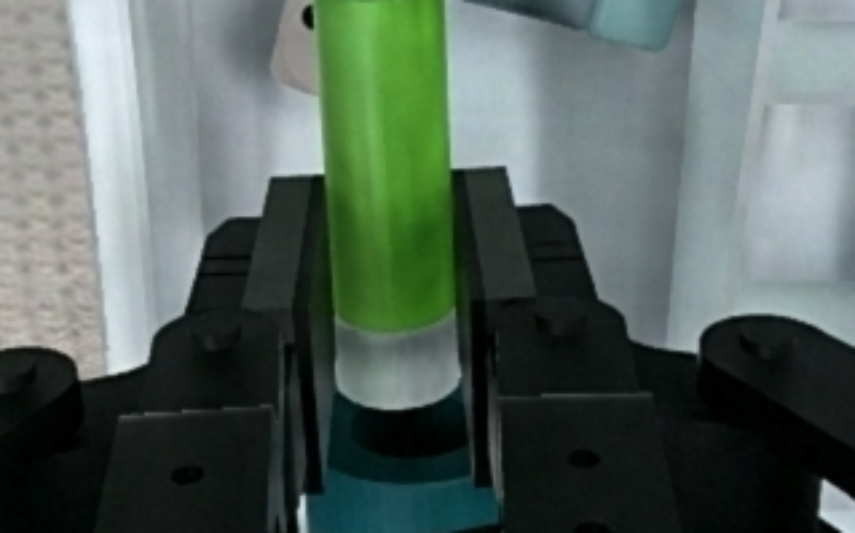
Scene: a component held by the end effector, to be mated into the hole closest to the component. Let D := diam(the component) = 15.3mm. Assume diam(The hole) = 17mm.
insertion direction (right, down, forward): [0.04, 0.92, 0.40]
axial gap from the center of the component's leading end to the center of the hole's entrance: 8.4 mm
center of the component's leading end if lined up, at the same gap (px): [412, 366]
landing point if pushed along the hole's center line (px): [401, 441]
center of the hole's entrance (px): [415, 425]
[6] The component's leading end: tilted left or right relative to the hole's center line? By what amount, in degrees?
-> 0°
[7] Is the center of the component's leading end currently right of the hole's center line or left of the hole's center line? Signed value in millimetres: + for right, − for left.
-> -1.9
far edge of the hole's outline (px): [413, 394]
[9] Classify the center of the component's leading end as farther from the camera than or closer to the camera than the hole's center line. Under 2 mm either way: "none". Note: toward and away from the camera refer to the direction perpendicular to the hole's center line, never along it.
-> closer
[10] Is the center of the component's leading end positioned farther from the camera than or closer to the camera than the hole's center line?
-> closer
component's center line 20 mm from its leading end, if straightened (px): [391, 231]
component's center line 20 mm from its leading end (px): [390, 232]
